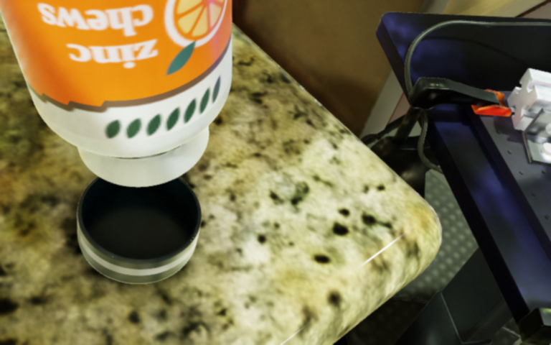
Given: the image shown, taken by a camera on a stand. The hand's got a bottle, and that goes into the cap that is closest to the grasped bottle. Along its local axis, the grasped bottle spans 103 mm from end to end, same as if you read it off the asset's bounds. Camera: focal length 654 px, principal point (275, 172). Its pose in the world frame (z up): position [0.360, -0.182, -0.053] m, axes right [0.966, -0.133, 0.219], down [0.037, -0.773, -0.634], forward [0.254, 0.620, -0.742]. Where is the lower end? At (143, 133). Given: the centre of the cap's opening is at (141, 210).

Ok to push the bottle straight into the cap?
Not yet. Swing the bottle's top 10 degrees right and 3 degrees away from the camera, pivoting on its lower end. Move the bottle 0.2 cm right. Then push it straight in.

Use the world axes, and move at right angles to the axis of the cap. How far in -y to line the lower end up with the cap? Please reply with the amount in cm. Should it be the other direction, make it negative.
0.0

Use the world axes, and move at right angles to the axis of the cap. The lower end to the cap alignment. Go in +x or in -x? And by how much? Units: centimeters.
0.2 cm +x

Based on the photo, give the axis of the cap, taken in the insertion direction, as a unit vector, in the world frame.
[0.00, 0.00, -1.00]

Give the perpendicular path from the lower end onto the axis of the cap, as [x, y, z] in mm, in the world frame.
[1.6, 0.0, 0.0]

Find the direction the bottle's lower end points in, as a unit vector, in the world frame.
[0.18, 0.04, -0.98]

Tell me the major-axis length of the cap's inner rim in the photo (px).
116

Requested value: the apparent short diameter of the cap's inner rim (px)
92

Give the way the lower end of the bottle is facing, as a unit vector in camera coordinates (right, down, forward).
[-0.05, 0.60, 0.80]

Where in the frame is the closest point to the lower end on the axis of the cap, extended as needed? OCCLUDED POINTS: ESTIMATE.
(149, 134)

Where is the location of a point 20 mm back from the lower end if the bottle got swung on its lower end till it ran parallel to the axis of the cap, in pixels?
(149, 81)

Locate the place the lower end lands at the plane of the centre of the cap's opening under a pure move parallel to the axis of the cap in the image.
(135, 210)
